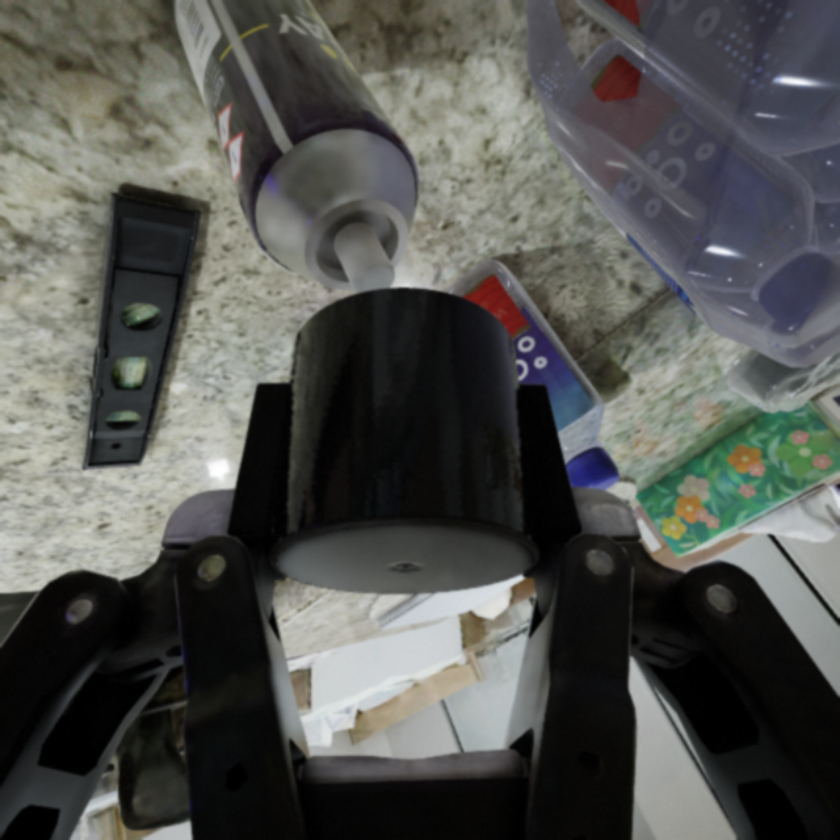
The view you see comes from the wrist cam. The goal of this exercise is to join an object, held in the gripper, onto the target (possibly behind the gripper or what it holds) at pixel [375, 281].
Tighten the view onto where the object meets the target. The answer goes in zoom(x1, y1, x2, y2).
zoom(240, 230, 610, 600)
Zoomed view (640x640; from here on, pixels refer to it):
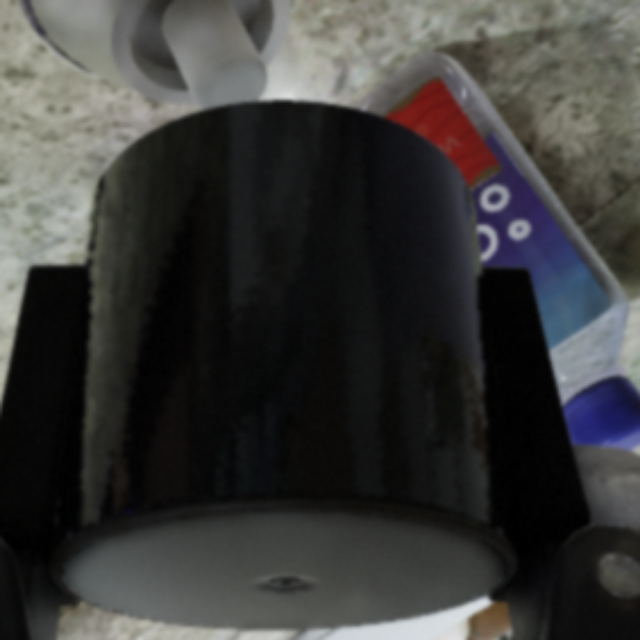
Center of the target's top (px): (234, 90)
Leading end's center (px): (283, 235)
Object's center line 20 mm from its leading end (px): (284, 364)
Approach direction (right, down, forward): [-0.39, -0.79, 0.47]
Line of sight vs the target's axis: 47°
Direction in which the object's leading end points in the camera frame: [-0.02, -0.86, 0.50]
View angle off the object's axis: 54°
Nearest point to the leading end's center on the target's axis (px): (305, 226)
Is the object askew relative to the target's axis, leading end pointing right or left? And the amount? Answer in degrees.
21° right
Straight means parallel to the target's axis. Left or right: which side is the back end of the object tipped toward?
Left
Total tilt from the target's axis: 22°
